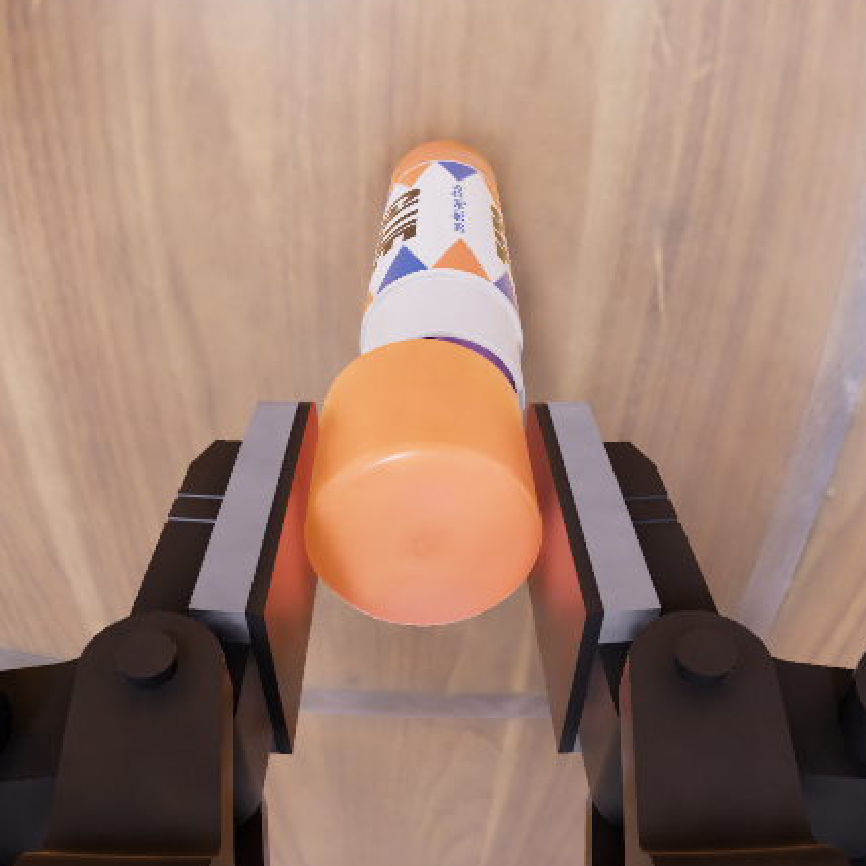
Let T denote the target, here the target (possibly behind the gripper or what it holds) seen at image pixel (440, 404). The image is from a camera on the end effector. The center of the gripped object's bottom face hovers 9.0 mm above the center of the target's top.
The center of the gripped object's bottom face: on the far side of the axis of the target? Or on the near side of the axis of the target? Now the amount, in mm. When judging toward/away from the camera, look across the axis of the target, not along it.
near side, 2.1 mm
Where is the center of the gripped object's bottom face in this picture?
[421, 428]
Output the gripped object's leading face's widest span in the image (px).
200 px
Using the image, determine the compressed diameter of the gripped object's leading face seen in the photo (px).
169 px
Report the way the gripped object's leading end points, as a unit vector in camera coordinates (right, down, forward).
[-0.05, -0.40, 0.91]
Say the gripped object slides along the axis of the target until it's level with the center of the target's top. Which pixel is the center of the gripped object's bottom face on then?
[423, 391]
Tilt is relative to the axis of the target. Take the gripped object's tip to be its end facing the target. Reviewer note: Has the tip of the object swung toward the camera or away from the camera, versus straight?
The tip has swung 4.1° away from the camera.
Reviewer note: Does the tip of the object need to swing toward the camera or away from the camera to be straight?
The tip needs to swing 4.1° toward the camera.
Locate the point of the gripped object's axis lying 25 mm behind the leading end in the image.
[423, 549]
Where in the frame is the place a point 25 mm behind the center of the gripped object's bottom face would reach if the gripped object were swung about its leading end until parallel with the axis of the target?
[415, 560]
